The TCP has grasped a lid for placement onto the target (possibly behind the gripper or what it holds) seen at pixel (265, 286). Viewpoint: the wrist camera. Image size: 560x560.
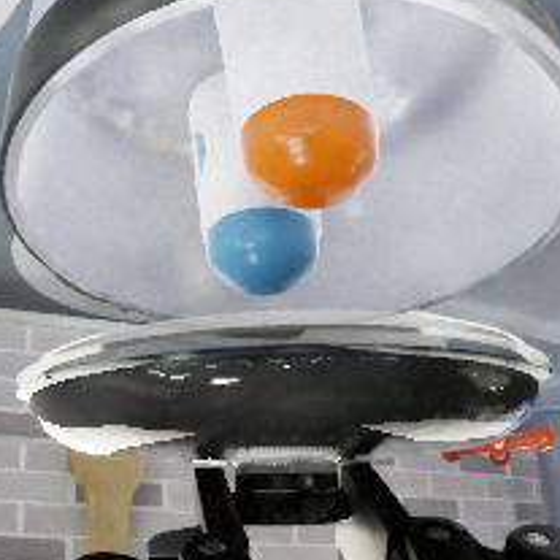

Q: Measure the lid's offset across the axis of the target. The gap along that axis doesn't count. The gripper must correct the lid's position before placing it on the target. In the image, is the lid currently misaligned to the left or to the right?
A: To the right

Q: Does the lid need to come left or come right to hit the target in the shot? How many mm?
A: Left, 2.8 mm

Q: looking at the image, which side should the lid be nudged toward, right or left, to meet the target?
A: left

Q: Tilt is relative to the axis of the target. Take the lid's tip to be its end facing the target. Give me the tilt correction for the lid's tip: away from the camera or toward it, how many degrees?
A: Away from the camera, 11.1°

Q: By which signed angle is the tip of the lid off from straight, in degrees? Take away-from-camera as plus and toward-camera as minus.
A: -11.1°
